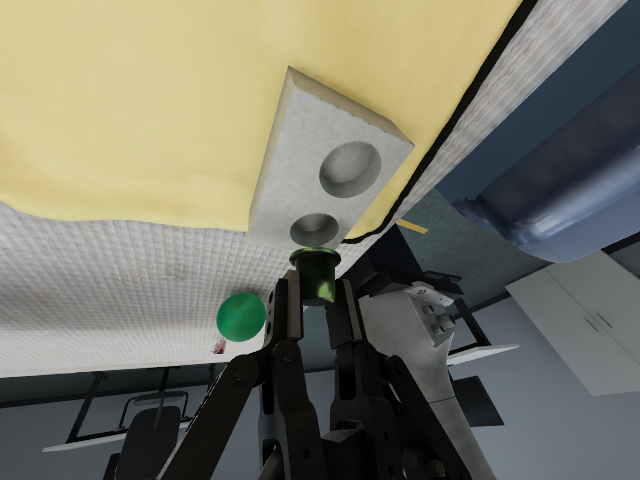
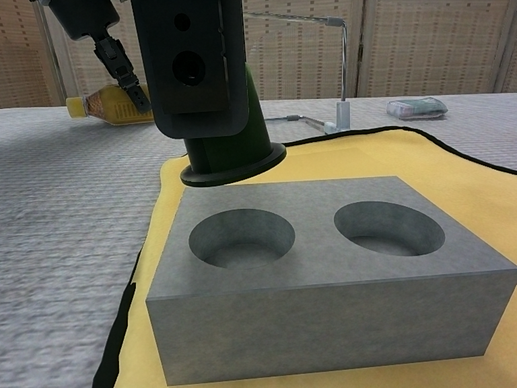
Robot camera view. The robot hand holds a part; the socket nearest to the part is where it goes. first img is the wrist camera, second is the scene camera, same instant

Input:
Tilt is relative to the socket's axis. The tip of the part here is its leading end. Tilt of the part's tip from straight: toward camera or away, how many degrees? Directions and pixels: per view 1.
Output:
Toward, 8°
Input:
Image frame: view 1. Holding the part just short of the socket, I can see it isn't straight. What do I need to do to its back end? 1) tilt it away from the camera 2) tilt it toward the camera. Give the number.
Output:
2
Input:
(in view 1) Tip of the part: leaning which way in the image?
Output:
Right
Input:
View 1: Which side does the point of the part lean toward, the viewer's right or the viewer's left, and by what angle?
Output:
The viewer's right, 9°
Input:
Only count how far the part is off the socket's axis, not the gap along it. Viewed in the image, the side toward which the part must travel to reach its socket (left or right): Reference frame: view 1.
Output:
Right
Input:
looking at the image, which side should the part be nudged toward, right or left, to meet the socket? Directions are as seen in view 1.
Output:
right
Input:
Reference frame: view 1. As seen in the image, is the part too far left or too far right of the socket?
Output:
Too far left
